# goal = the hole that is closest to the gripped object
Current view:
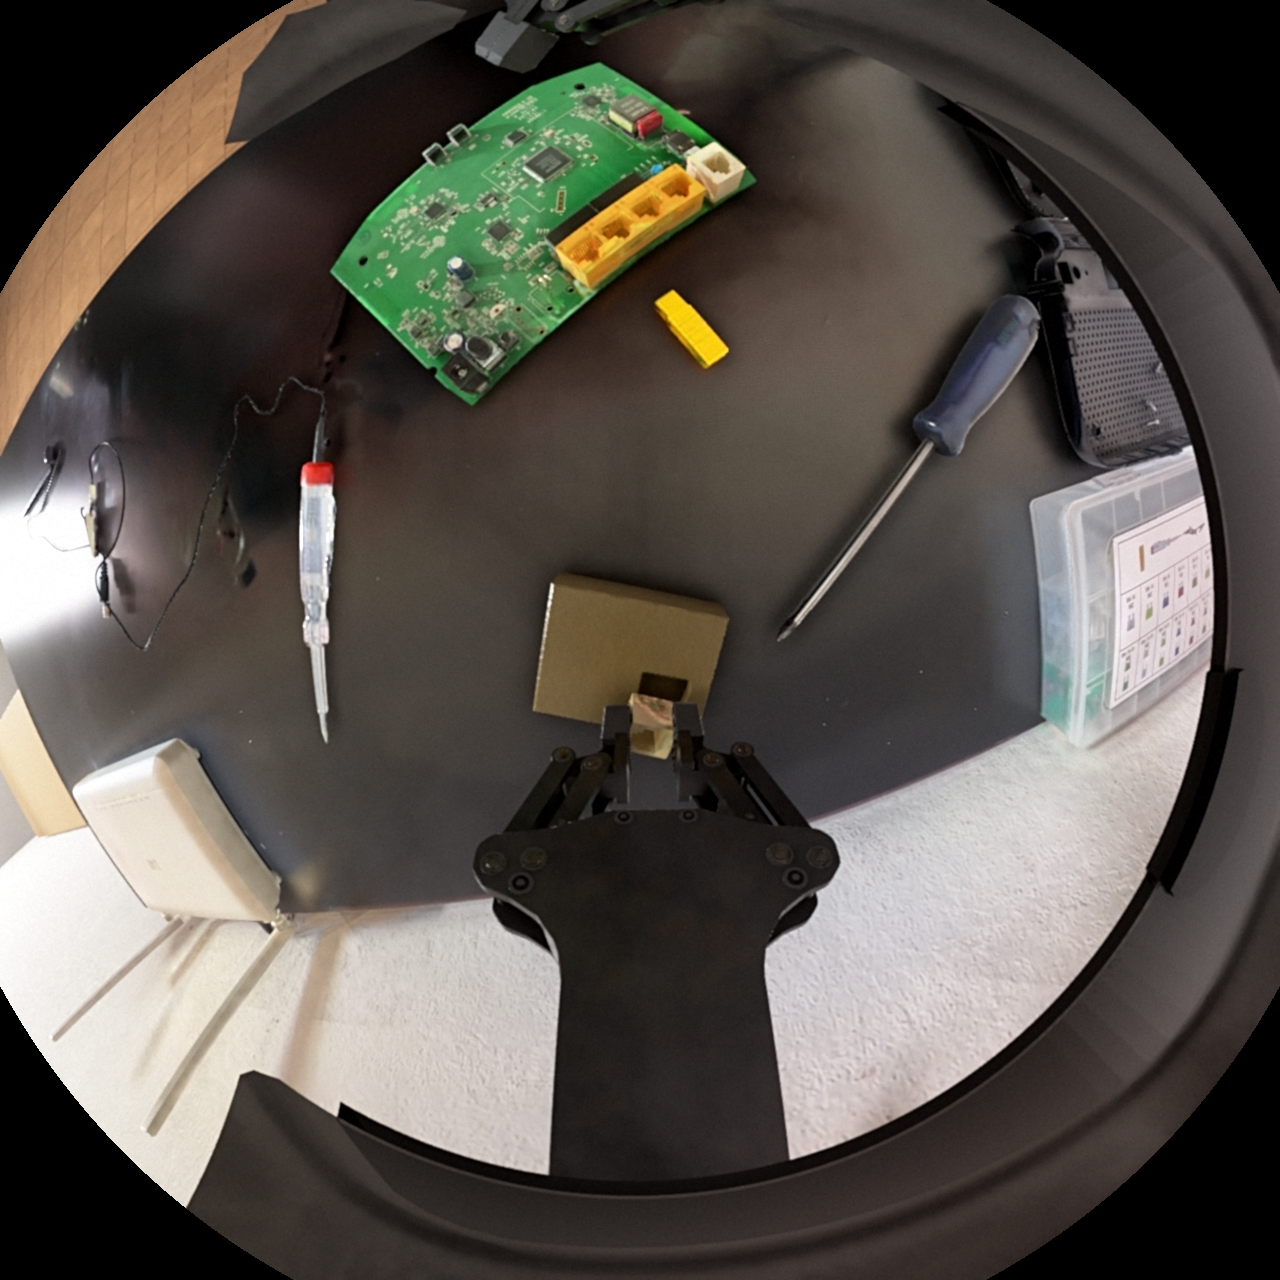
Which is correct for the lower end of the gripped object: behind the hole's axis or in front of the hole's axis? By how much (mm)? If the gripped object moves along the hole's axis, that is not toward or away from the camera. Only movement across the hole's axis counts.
behind, 4 mm
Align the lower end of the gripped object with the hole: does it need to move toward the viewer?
yes
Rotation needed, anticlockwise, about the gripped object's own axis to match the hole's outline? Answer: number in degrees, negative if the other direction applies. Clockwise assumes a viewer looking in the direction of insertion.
5
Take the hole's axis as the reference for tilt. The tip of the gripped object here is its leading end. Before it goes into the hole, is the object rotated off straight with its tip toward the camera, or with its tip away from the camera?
It's rotated with its tip toward the camera.
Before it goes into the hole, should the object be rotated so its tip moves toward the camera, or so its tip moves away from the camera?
It should be rotated so its tip moves away from the camera.
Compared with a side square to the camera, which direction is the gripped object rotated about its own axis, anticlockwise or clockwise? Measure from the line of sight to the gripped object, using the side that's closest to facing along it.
clockwise
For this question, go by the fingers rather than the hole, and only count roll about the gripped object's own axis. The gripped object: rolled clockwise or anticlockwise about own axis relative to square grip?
clockwise
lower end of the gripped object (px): (649, 711)
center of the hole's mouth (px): (663, 694)
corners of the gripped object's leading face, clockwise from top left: (632, 692), (676, 702), (664, 729), (622, 720)
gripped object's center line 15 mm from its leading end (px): (650, 739)
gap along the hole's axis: 4 mm
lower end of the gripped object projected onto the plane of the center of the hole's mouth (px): (648, 706)
